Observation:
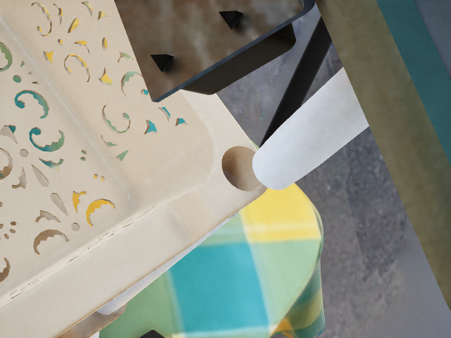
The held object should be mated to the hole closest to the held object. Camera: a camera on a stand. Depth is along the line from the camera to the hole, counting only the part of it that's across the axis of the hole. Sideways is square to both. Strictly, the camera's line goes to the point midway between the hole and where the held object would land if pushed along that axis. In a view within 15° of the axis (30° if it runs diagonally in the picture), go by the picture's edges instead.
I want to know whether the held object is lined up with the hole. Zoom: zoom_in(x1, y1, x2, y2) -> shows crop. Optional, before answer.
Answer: zoom_in(160, 10, 390, 240)
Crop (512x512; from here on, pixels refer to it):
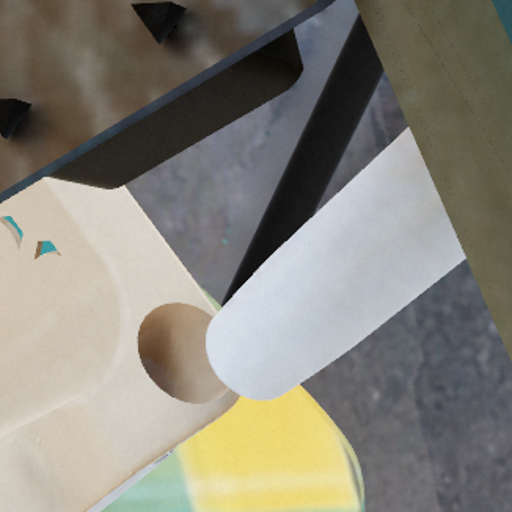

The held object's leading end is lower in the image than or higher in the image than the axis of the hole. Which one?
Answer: lower

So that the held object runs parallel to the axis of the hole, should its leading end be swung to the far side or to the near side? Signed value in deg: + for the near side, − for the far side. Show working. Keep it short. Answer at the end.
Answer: If it were straight, the held object would be seen about 39° from end-on
It's seen about 38° from end-on
Its back end leans 39 - 38 = 1° to the near side, so its leading end points to the far side
=> +1

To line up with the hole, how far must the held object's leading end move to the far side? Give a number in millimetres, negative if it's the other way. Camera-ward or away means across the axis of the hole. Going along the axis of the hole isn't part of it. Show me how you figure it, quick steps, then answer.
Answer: Leading end at (251, 353), hole at (187, 353)
Gap along the axis ≈ 8.0 mm
Pushed straight in, it lands at (225, 375)
Its miss has a component of 14.0 px to the far side
Scale that way ≈ 5.37 px/mm
Offset = 14.0 / 5.37 = 2.6 mm
=> -2.6
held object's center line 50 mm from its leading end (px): (435, 195)
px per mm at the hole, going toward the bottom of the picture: 6.8
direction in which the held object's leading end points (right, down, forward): [-0.43, 0.40, 0.81]
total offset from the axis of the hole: 6.7 mm
